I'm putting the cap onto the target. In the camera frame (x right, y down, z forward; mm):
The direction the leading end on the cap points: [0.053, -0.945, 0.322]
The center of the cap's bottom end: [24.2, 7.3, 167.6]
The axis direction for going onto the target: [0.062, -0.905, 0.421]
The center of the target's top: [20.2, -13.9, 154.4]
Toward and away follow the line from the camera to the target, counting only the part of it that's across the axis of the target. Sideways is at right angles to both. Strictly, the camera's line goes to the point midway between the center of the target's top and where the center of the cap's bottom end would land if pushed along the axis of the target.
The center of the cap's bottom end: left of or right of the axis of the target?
Right
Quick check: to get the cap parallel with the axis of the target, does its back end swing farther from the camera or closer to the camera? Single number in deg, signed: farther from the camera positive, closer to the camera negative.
-6
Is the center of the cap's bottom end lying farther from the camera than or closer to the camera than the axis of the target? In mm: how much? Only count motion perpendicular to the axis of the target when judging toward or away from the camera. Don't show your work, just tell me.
Farther, 21 mm
